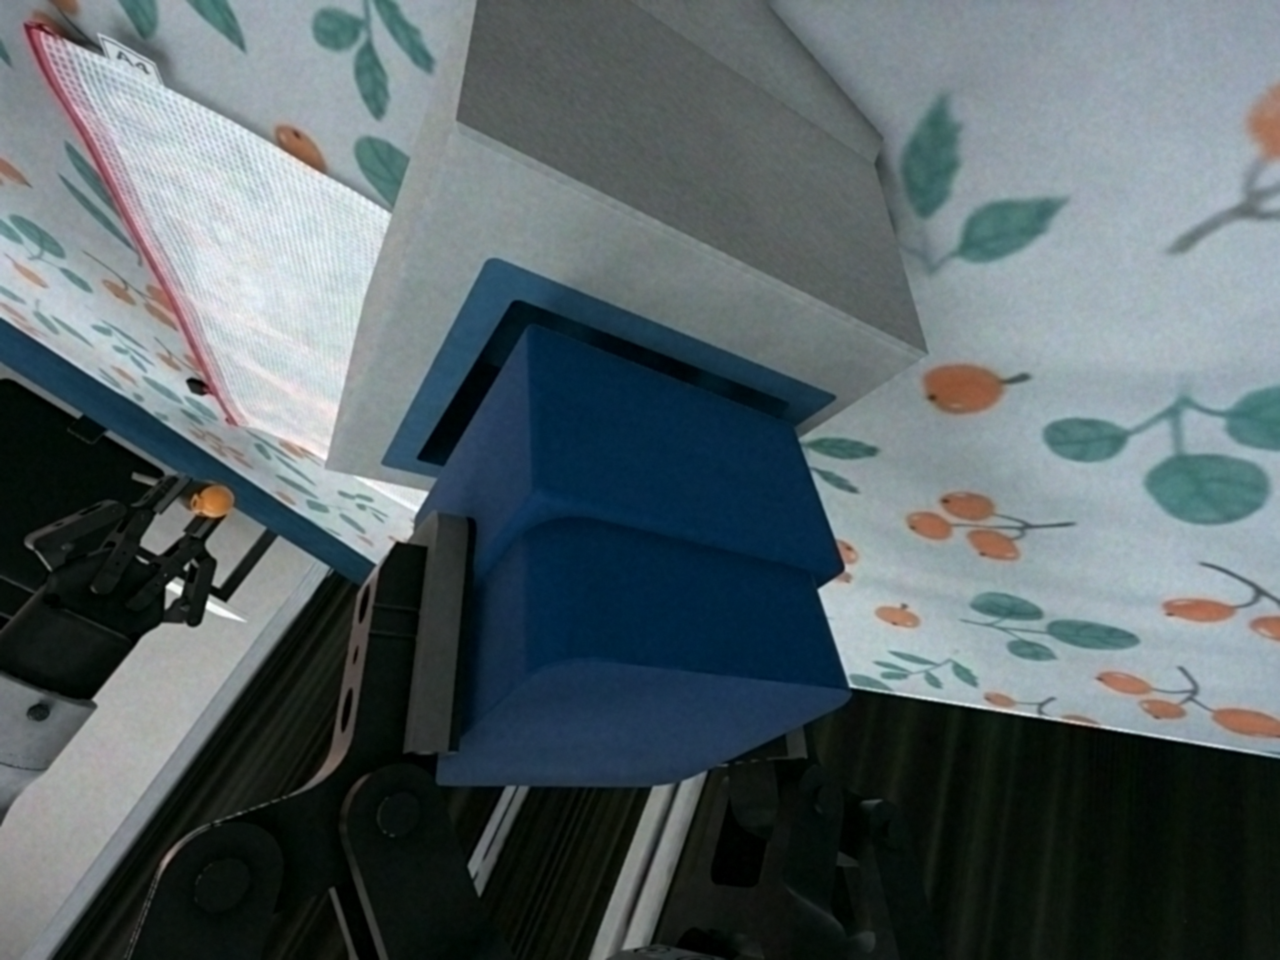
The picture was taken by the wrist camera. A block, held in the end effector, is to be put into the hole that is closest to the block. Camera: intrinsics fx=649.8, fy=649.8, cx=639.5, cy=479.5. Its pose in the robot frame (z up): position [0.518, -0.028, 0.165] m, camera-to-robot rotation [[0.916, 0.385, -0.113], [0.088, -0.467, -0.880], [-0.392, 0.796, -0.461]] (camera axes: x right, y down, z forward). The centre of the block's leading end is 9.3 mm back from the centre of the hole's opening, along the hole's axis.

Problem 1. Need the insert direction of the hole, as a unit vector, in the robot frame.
[-0.41, 0.00, -0.91]
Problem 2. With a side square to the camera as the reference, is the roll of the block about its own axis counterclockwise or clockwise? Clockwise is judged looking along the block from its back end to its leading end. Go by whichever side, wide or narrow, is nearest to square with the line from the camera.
Clockwise
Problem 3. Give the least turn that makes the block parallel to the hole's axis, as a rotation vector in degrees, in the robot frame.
[9, -5, -4]
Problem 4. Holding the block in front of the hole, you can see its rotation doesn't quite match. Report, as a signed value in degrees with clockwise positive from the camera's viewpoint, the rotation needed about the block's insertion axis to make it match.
-1.7 degrees
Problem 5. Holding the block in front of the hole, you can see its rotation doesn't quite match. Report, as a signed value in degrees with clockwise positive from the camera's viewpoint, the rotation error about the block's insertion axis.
+1.7 degrees
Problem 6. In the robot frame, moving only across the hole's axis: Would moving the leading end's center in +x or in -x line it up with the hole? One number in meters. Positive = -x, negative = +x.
+0.0013
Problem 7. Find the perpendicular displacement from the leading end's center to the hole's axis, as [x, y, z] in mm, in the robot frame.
[-1.3, 0.6, 0.6]
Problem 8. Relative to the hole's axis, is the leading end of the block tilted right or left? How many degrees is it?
5.6° left
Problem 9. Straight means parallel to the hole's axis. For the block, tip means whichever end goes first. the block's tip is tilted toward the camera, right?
no
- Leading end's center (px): (598, 470)
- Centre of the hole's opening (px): (592, 433)
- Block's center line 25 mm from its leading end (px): (610, 567)
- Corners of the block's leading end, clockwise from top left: (529, 318), (795, 422), (641, 563), (413, 515)
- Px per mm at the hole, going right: 4.4
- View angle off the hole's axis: 58.1°
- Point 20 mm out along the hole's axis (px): (591, 512)
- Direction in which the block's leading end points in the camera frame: [-0.13, -0.79, 0.60]
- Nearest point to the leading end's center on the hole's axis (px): (592, 468)
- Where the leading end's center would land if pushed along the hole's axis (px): (599, 435)
